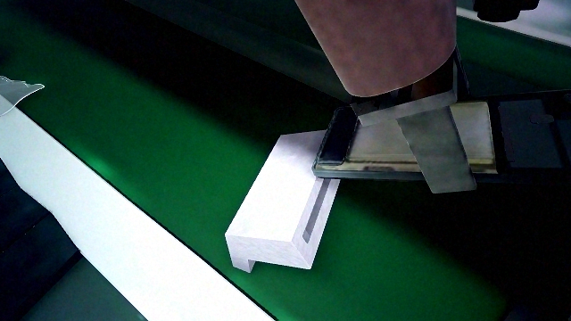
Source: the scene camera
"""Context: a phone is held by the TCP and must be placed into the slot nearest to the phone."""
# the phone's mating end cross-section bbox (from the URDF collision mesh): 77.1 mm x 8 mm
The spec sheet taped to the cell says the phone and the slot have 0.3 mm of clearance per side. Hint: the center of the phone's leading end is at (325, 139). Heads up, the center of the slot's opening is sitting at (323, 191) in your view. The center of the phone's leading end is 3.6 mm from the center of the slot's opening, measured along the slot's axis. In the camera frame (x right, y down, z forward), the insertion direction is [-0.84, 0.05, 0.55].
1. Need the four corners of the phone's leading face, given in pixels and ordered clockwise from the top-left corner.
(335, 107), (337, 115), (313, 177), (309, 169)

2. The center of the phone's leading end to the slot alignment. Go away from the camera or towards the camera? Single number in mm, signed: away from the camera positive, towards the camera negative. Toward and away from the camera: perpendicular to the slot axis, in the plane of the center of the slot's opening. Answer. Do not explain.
-1

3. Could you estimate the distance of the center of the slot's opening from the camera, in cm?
24.4 cm

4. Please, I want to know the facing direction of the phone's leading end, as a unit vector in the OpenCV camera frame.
[-0.88, -0.01, 0.47]

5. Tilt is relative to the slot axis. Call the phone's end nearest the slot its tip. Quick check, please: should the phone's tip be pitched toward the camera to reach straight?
No

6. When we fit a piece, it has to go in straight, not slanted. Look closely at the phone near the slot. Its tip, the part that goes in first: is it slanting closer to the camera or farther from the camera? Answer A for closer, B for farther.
A

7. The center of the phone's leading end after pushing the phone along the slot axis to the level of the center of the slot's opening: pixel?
(320, 140)

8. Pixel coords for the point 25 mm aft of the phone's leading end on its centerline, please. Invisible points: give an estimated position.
(356, 138)

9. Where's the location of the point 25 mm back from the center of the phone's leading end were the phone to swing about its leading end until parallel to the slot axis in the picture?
(355, 136)

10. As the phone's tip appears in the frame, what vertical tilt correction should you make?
Tip tilted down

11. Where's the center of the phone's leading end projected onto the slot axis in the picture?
(327, 191)
